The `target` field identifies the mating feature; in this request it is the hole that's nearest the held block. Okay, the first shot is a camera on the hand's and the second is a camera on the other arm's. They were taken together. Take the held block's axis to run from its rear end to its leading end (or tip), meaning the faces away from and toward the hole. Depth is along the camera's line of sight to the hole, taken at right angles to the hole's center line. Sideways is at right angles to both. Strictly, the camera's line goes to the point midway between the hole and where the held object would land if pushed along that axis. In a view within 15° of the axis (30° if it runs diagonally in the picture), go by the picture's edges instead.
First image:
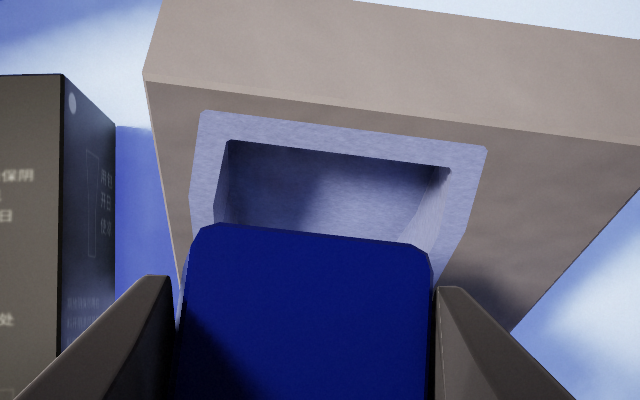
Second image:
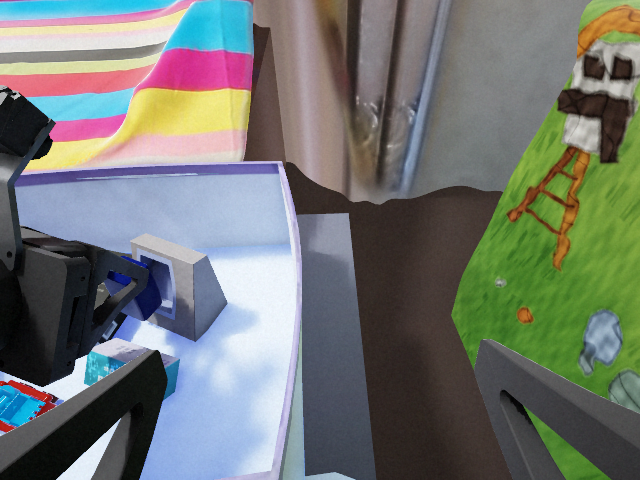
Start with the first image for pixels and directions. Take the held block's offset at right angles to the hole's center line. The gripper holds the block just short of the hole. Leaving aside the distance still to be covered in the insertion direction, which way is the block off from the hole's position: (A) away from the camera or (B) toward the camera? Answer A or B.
B

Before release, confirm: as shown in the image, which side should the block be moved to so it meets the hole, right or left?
Right

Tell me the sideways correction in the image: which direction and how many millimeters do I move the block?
Right, 3.0 mm

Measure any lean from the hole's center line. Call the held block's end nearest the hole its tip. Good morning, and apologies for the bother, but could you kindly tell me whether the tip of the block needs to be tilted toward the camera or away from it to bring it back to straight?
Away

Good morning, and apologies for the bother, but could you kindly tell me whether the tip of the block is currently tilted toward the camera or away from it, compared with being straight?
Toward

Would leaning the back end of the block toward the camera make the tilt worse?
No
